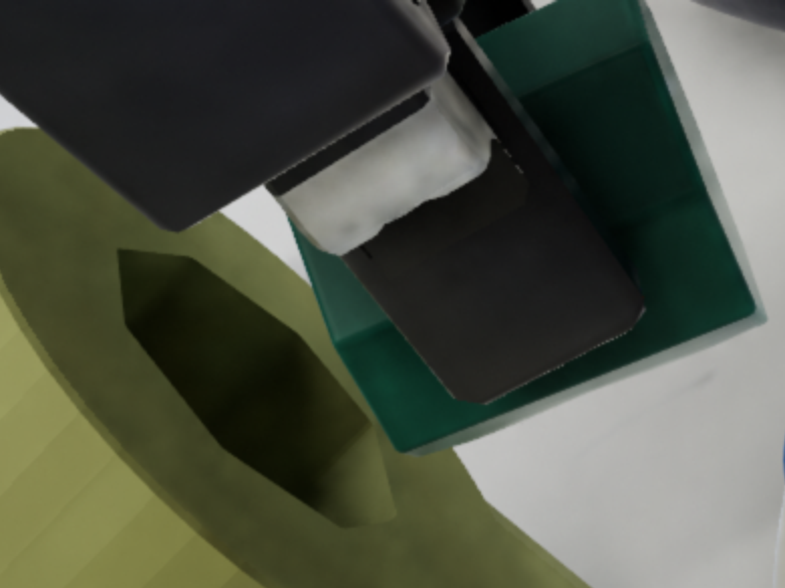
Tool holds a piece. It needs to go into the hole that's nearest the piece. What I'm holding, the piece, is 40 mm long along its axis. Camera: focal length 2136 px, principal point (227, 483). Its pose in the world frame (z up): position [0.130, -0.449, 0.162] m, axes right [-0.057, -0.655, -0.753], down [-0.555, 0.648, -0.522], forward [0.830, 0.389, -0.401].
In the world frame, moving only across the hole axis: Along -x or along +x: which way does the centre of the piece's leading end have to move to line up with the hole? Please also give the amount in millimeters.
+x, 0.4 mm
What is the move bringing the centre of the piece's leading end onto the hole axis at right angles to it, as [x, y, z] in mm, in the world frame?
[0.4, 0.0, 0.4]
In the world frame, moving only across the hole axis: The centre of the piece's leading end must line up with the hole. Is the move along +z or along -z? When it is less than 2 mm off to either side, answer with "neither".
neither
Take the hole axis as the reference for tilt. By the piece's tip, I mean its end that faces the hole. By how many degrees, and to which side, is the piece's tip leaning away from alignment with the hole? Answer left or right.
22 degrees, left
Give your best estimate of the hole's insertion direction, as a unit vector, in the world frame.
[-0.01, 1.00, 0.00]
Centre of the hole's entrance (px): (263, 385)
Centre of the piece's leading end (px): (353, 300)
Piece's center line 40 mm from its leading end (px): (702, 153)
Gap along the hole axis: 14.4 mm
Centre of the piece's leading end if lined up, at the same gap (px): (350, 296)
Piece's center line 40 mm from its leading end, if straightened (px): (618, 31)
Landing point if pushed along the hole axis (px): (266, 389)
